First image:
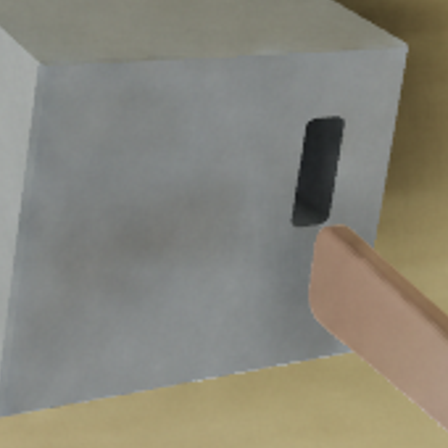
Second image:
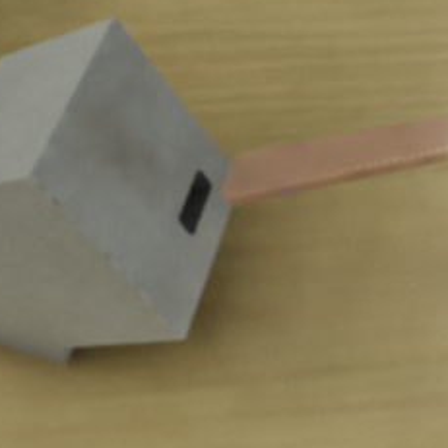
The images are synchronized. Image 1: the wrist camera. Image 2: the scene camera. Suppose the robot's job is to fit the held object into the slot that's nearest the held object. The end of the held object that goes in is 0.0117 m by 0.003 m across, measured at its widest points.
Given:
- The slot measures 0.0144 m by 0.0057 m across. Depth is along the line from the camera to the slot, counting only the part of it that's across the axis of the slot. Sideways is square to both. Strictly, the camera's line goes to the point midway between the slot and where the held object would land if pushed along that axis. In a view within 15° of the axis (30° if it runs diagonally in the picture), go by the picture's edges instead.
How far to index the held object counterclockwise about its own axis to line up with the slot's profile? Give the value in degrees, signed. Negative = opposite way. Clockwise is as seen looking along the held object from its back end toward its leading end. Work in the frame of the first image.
-2

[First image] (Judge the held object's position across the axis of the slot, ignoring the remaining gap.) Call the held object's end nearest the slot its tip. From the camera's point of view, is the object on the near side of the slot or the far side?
The near side.

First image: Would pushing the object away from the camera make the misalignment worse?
No

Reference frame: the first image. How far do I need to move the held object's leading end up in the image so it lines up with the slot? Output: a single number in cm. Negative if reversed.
0.81

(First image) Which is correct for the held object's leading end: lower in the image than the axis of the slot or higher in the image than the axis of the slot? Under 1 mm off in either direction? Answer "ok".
Lower

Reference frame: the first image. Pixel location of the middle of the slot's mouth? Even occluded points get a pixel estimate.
[317, 172]

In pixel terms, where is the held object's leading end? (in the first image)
[320, 263]

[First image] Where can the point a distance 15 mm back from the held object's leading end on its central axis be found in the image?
[393, 326]

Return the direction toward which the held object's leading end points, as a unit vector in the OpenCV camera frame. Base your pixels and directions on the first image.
[-0.54, -0.23, 0.81]

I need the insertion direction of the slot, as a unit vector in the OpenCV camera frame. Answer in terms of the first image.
[-0.55, -0.23, 0.80]

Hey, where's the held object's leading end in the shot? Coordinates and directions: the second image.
[228, 180]

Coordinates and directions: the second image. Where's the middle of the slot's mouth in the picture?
[195, 202]

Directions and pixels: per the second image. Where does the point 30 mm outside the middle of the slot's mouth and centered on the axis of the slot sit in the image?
[323, 179]

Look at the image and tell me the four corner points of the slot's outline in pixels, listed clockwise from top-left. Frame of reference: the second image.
[198, 167], [212, 184], [192, 237], [177, 220]

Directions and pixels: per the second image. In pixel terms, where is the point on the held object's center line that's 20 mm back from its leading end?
[320, 162]

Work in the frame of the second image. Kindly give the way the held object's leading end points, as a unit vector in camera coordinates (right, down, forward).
[-0.75, 0.18, 0.64]

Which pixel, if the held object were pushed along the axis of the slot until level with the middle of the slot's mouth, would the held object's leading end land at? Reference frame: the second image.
[168, 192]

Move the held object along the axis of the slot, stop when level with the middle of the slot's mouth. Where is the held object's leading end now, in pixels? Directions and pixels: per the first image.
[257, 209]
